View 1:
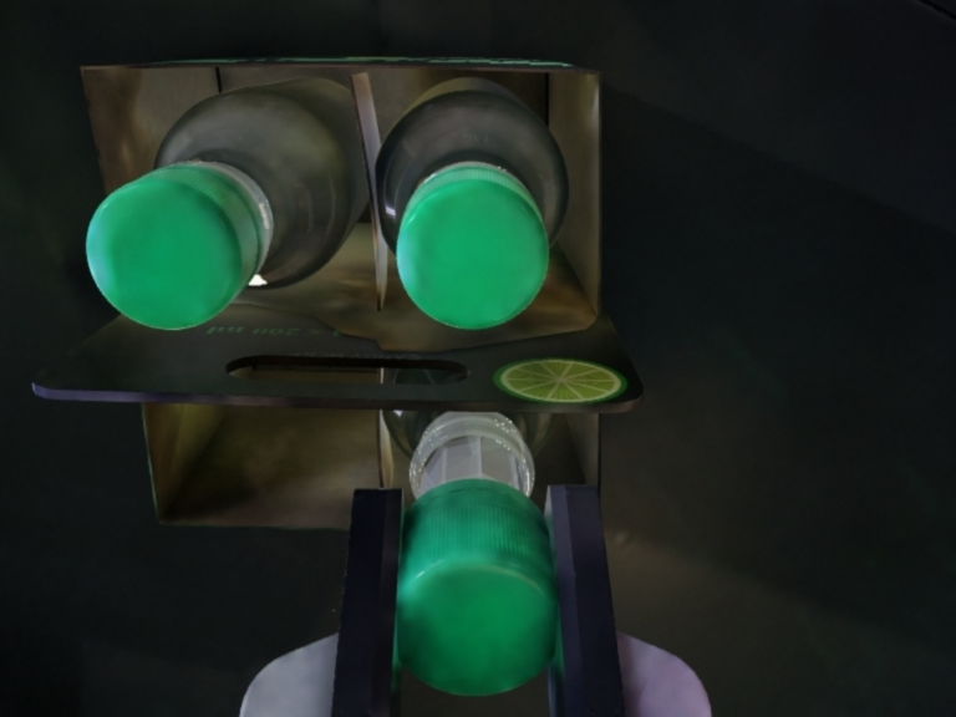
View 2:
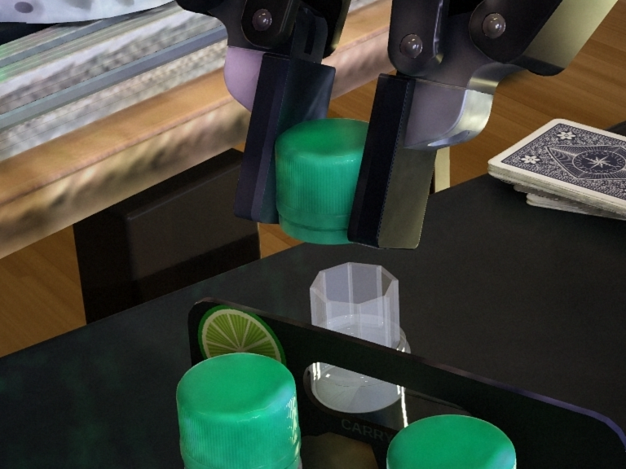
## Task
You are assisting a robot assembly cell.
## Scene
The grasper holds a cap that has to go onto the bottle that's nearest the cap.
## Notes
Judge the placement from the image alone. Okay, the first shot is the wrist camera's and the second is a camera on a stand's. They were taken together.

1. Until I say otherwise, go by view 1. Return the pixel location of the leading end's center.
(472, 545)

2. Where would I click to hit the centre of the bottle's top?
(472, 522)

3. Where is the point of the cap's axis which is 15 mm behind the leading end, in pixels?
(476, 604)

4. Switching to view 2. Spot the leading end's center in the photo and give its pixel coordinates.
(334, 221)

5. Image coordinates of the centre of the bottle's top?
(354, 284)

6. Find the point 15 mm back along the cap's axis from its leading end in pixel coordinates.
(332, 160)

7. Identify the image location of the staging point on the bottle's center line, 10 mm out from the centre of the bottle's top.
(352, 247)

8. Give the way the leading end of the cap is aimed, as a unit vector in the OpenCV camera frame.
[0.04, 0.90, 0.43]

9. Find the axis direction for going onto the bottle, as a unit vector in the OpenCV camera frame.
[0.05, 0.87, 0.48]

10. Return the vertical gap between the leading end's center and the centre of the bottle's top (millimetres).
20.9

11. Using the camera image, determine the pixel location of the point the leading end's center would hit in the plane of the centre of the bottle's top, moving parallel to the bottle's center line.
(338, 299)

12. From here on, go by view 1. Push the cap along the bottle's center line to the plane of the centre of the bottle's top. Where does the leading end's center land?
(471, 485)

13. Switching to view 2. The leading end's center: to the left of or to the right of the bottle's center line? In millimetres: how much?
3.8 mm left

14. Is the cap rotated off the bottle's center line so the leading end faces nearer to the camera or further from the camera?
nearer

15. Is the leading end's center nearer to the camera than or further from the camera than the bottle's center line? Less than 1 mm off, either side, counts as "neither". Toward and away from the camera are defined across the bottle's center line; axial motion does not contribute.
nearer

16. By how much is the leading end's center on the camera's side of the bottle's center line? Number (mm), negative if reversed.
6.6
